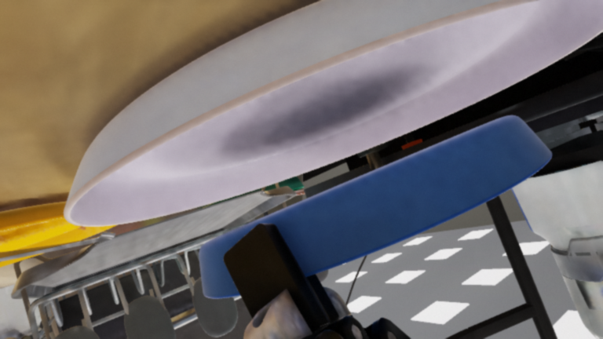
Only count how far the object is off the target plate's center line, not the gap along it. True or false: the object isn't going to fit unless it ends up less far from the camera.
True

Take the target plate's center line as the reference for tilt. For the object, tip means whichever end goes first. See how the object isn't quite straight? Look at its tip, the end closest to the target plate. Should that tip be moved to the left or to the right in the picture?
Right

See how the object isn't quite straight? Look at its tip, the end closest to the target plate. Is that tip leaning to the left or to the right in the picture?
Left

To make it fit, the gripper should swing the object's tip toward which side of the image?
Right
